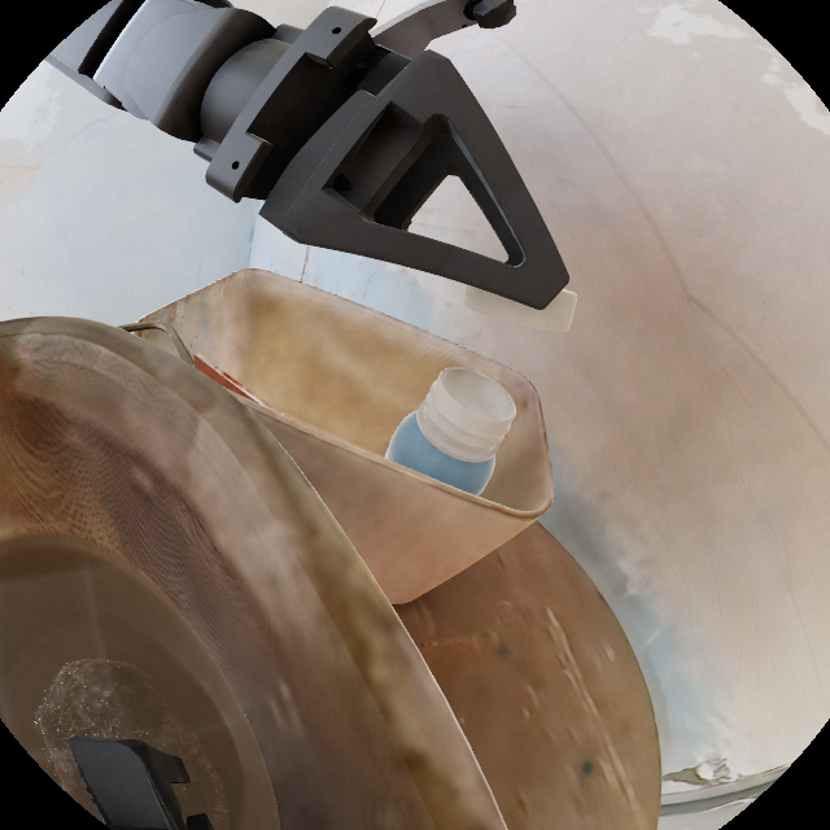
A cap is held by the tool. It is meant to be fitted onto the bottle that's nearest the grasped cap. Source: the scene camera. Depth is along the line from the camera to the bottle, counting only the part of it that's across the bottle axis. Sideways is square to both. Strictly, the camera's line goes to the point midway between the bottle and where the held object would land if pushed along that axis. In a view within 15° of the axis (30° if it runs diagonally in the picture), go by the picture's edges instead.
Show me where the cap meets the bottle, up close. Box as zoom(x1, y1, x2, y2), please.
zoom(360, 230, 610, 480)
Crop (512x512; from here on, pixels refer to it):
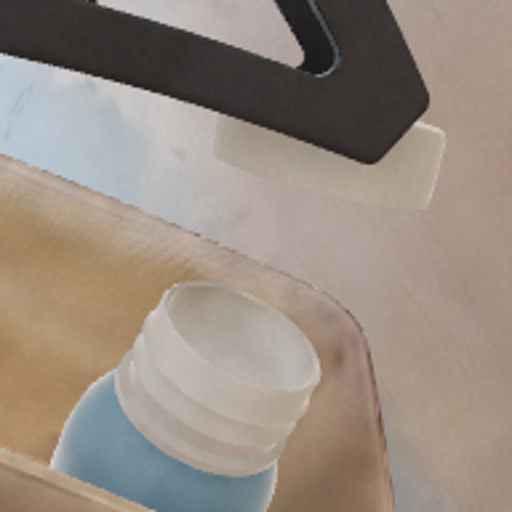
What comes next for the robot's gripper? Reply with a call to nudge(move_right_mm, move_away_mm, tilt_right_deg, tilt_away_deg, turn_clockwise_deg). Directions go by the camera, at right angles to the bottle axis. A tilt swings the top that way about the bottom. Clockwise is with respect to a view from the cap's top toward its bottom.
nudge(2.0, -5.5, 15, -6, 0)
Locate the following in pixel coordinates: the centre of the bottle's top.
(244, 332)
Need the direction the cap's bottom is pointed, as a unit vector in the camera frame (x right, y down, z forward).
[-0.15, 0.88, 0.45]
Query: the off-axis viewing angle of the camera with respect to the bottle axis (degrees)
62
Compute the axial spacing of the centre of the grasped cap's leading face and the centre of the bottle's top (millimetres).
33.3
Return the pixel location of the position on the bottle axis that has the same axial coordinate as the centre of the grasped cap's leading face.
(325, 187)
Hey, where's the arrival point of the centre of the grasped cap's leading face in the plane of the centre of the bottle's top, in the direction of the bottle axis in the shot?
(242, 316)
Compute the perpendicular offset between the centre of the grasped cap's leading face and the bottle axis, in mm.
5.8
